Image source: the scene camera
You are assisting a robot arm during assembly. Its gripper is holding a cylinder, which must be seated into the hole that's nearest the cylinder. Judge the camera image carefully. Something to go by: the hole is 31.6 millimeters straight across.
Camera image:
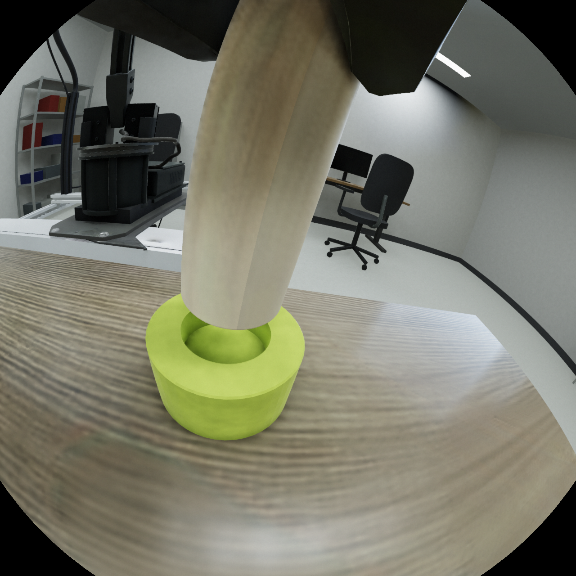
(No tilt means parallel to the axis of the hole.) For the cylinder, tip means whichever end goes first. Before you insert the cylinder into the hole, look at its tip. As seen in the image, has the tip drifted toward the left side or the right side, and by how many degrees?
The left side, 3 degrees

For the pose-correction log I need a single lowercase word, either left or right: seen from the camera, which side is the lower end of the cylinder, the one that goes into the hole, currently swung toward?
left

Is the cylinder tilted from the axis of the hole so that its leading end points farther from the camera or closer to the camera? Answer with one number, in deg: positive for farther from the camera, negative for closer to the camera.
6

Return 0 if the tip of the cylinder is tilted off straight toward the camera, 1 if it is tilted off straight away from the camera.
1

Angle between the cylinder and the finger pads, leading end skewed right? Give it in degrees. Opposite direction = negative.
0

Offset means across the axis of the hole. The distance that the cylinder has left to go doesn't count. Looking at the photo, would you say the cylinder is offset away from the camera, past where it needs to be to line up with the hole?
No

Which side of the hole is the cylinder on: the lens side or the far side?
the lens side

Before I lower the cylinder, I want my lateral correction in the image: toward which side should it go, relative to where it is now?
The left.

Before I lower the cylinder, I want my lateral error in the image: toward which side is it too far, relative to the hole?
The right.
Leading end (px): (231, 293)
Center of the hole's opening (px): (226, 328)
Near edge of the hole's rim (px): (223, 363)
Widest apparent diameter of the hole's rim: 91 px
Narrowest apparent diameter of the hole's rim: 61 px
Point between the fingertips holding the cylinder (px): (306, 38)
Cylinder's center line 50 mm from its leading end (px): (277, 105)
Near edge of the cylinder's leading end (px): (228, 331)
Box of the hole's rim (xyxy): [180, 302, 270, 363]
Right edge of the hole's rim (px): (270, 332)
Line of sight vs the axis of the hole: 48 deg
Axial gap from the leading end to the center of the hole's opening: 17.6 mm
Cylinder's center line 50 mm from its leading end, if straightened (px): (262, 105)
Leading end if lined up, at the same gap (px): (229, 284)
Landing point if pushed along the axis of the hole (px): (227, 337)
